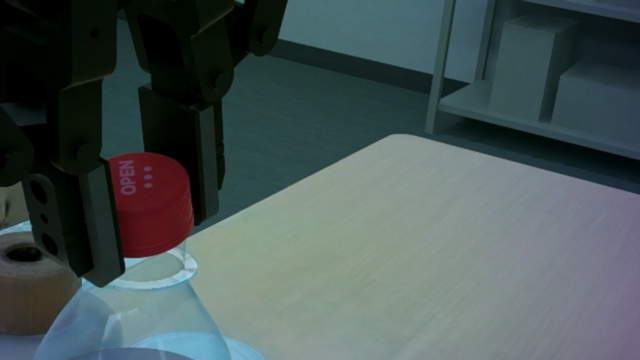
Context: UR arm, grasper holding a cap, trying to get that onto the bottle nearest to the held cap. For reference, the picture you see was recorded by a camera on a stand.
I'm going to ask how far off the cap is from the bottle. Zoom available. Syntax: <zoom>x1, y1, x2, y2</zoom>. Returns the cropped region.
<zoom>0, 110, 240, 350</zoom>
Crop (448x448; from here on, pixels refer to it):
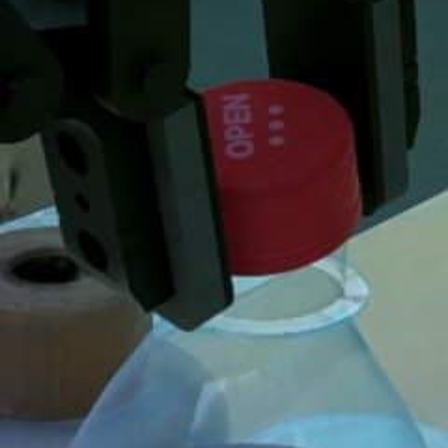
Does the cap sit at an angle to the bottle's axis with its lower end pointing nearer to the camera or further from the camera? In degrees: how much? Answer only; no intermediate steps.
Further, 13.5°
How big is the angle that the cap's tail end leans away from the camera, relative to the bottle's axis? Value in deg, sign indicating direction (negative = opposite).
-13.5
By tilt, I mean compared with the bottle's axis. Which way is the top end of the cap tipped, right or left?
It's tipped left.
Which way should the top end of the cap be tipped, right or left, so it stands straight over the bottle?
It should be tipped right.
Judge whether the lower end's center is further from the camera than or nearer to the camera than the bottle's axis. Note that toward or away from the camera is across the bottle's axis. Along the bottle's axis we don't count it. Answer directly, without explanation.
Further
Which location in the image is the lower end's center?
(261, 214)
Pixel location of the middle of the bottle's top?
(259, 281)
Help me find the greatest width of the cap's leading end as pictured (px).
202 px
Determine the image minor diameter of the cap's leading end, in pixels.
120 px
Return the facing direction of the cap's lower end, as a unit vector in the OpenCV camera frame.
[-0.01, 0.82, 0.57]
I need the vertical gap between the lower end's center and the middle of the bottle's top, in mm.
10.1 mm
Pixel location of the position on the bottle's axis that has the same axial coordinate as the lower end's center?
(262, 218)
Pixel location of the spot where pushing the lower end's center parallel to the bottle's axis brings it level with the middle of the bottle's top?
(258, 276)
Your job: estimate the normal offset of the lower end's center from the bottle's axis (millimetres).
1.6 mm
